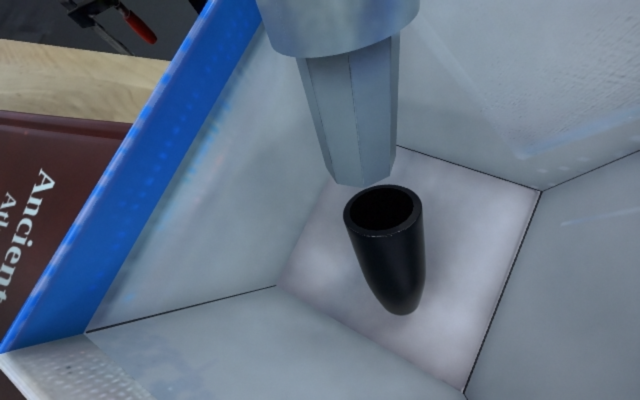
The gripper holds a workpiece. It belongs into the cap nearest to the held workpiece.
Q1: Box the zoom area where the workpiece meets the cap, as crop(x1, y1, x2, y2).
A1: crop(200, 0, 570, 370)
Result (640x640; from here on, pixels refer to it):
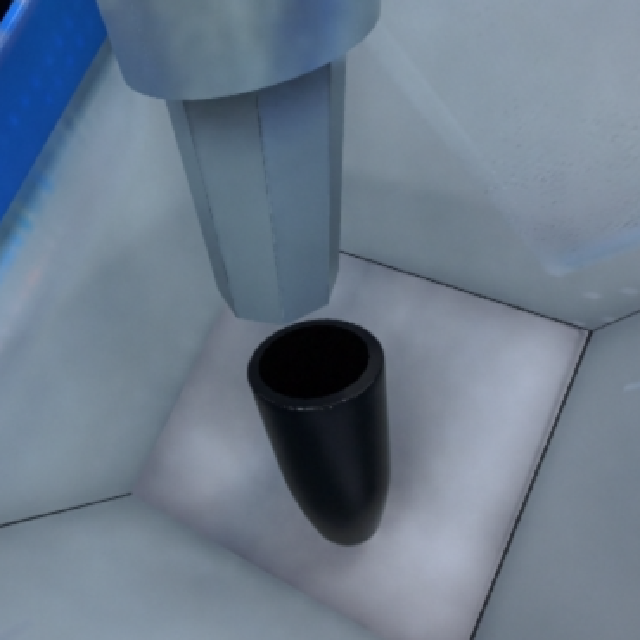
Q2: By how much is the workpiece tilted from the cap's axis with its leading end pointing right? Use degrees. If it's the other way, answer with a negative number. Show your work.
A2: Leading end at (277, 279)
20 mm back along its center line: (258, 138)
If it were straight, that would be at (239, 125)
The difference has a component of 16.0 px right
At about 9.77 px/mm, that's 16.0 / 9.77 = 1.6 mm
Its rear end leans asin(1.6 / 20) = 5° that way, so its leading end points left
=> -5
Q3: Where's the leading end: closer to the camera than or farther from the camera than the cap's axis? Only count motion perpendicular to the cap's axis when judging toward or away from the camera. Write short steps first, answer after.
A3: Leading end at (277, 279), cap at (311, 358)
Gap along the axis ≈ 17.8 mm
Pushed straight in, it lands at (299, 373)
Its miss has a component of 11.7 px closer to the camera
Scale that way ≈ 4.13 px/mm
Offset = 11.7 / 4.13 = 2.8 mm
=> closer
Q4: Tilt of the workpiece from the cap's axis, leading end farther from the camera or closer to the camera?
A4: farther
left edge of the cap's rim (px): (258, 369)
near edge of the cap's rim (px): (321, 397)
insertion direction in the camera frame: [0.30, 0.76, 0.58]
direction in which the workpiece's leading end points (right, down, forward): [0.22, 0.59, 0.78]
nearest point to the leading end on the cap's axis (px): (291, 265)
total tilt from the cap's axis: 16°
